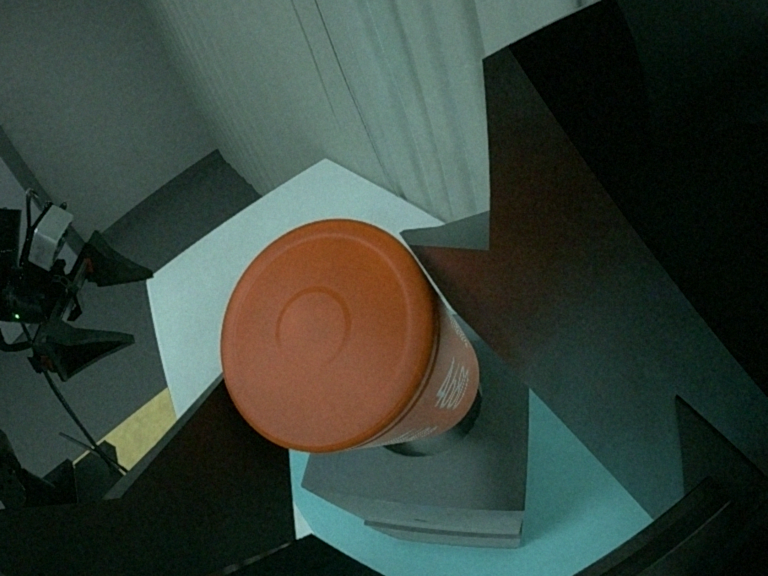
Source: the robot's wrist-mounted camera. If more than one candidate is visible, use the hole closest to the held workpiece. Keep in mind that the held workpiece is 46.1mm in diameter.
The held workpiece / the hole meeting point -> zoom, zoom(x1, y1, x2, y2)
zoom(130, 50, 580, 500)
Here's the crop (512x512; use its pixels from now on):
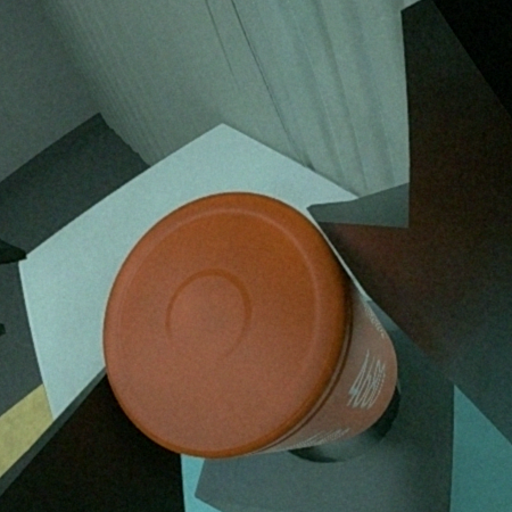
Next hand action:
Swing the held workpiece's top 11° right and 20° away from the camera, pivoting on its bottom. Shift the held workpiece 2.0 mm left and 3.0 mm away from the camera. Then slide it straight in.
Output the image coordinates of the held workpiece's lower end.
(326,371)
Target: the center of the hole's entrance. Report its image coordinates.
(331,397)
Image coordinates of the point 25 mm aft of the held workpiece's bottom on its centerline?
(303,361)
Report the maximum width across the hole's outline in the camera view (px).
137 px
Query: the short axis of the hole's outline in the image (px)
118 px
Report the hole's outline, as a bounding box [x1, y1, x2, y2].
[266, 340, 400, 461]
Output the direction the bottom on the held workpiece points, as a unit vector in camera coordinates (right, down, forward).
[0.32, 0.32, 0.89]
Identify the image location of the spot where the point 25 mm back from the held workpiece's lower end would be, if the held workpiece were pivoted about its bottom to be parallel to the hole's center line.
(307,328)
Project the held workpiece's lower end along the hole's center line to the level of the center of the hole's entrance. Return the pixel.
(339,402)
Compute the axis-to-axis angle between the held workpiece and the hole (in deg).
23°
